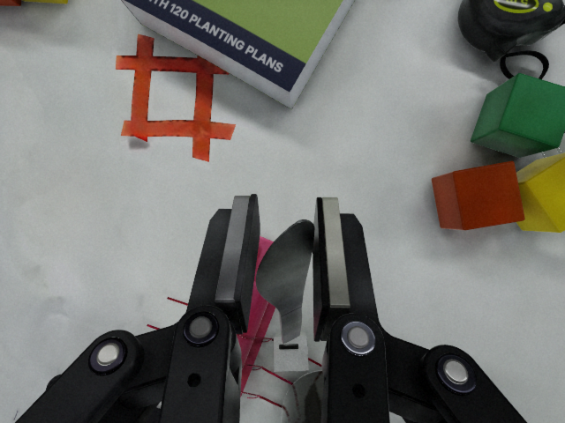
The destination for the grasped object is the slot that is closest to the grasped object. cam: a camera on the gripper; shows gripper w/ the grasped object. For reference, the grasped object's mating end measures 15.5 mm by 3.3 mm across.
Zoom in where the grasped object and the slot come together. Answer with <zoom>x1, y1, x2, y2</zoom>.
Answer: <zoom>240, 280, 340, 380</zoom>
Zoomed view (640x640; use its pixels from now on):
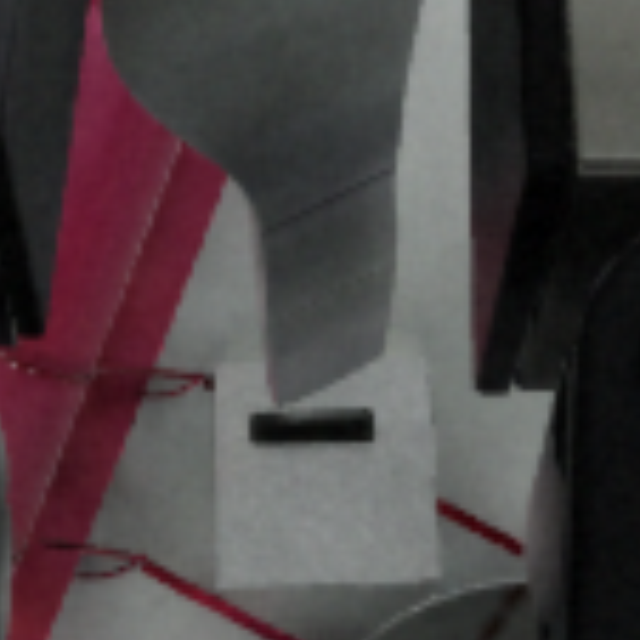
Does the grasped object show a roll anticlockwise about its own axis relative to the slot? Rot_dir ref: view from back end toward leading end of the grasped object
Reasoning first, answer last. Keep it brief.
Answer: Across its leading end, its midline runs from (281, 395) to (371, 349)
Matched to the slot, that would run from (276, 373) to (376, 370)
So it's rolled about 24° anticlockwise
So: Yes
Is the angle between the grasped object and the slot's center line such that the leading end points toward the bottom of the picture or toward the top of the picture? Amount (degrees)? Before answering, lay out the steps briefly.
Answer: Leading end at (326, 372)
50 mm back along its center line: (321, 311)
If it were straight, that would be at (328, 330)
The difference has a component of 19.0 px toward the top of the picture
At about 9.91 px/mm, that's 19.0 / 9.91 = 1.9 mm
Its back end leans asin(1.9 / 50) = 2° that way, so its leading end points toward the bottom of the picture
So: Down, 2°
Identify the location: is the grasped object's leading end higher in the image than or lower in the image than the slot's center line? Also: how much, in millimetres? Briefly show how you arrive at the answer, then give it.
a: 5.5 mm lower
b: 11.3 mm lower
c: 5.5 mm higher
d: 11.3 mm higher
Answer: Leading end at (326, 372), slot at (312, 426)
Gap along the axis ≈ 15.5 mm
Pushed straight in, it lands at (326, 382)
Its miss has a component of 44.1 px toward the top of the picture
Scale that way ≈ 8.06 px/mm
Offset = 44.1 / 8.06 = 5.5 mm
So: c
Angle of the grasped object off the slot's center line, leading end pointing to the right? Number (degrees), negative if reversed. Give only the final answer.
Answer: 1
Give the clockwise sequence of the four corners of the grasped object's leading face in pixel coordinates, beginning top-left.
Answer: (276, 383), (365, 337), (377, 361), (287, 407)
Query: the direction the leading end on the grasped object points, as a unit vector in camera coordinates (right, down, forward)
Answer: [0.03, 0.46, 0.89]
